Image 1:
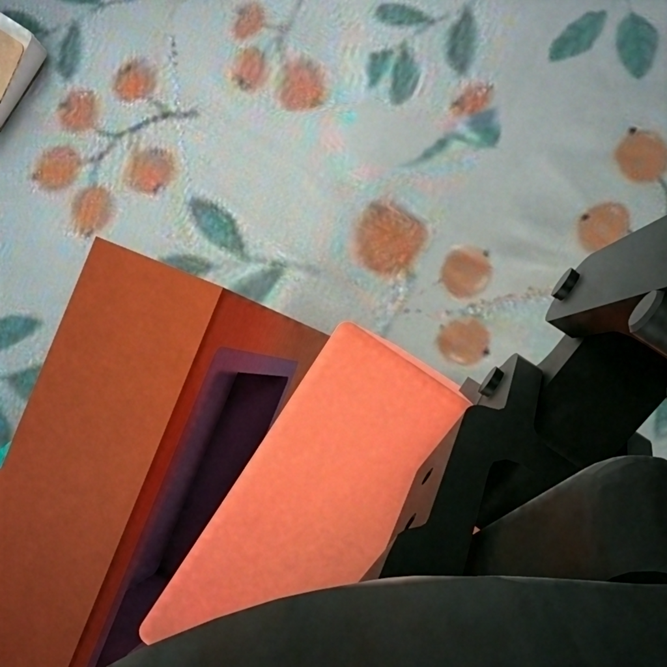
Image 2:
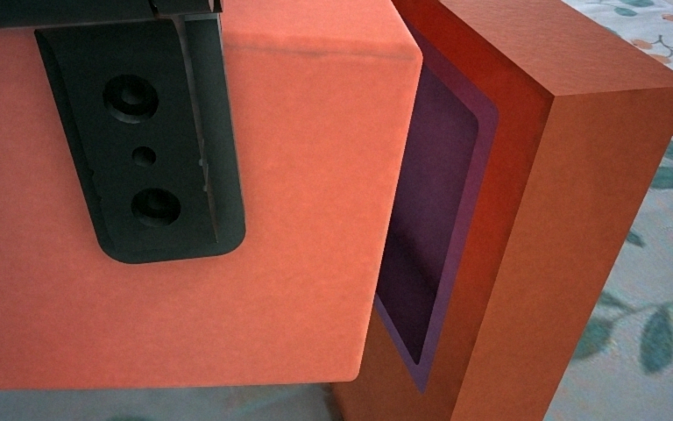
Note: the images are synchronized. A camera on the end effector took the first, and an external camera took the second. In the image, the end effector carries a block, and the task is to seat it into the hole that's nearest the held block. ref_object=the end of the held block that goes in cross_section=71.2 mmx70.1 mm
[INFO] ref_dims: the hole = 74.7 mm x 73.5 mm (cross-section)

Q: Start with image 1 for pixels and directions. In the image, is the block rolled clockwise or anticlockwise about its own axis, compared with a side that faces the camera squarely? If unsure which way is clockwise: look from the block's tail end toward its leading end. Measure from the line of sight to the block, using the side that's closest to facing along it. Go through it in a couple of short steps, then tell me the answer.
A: Across its leading end, its midline runs from (200, 583) to (368, 330)
Square to the camera, that would run from (189, 590) to (371, 336)
So it's rolled about 13° anticlockwise
Answer: Anticlockwise
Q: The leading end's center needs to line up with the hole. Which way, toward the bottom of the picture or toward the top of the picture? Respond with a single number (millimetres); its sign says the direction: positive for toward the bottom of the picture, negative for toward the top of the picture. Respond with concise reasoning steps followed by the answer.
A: Leading end at (283, 458), hole at (207, 502)
Gap along the axis ≈ 19.4 mm
Pushed straight in, it lands at (209, 425)
Its miss has a component of 71.2 px toward the top of the picture
Scale that way ≈ 4.09 px/mm
Offset = 71.2 / 4.09 = 17.4 mm
Answer: 17.4
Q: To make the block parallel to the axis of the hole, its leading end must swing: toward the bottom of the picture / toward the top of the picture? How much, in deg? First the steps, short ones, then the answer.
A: Leading end at (283, 458)
20 mm back along its center line: (355, 510)
If it were straight, that would be at (363, 493)
The difference has a component of 18.7 px toward the bottom of the picture
At about 4.53 px/mm, that's 18.7 / 4.53 = 4.1 mm
Its tail end leans asin(4.1 / 20) = 12° that way, so its leading end points toward the top of the picture
Answer: Down, 12°
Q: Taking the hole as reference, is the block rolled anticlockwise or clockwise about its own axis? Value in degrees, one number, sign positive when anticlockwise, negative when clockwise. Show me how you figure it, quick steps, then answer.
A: Across its leading end, its midline runs from (200, 583) to (368, 330)
Matched to the hole, that would run from (199, 584) to (369, 330)
So it's rolled about 1° anticlockwise
Answer: 1
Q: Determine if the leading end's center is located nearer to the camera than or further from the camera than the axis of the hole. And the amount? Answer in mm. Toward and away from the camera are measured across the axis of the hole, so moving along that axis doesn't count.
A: Nearer, 30.1 mm
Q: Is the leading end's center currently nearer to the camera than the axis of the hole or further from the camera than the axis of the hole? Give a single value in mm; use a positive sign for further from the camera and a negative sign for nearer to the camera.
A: -30.1
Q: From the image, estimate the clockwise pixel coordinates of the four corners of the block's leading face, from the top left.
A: (340, 316), (387, 339), (247, 550), (130, 634)
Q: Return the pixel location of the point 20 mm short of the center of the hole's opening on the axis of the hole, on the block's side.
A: (273, 533)
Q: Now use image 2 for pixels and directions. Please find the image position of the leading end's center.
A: (357, 143)
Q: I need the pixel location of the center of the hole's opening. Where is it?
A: (383, 172)
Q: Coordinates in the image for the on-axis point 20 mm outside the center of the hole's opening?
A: (312, 180)
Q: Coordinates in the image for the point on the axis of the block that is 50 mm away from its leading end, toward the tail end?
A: (110, 133)
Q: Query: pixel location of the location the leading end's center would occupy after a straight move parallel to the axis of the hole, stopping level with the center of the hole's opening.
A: (439, 135)
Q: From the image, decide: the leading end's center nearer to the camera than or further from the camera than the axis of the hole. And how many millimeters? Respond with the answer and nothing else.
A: Nearer, 34.0 mm
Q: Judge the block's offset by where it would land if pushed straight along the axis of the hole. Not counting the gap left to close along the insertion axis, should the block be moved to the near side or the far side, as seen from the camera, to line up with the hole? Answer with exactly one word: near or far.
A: far
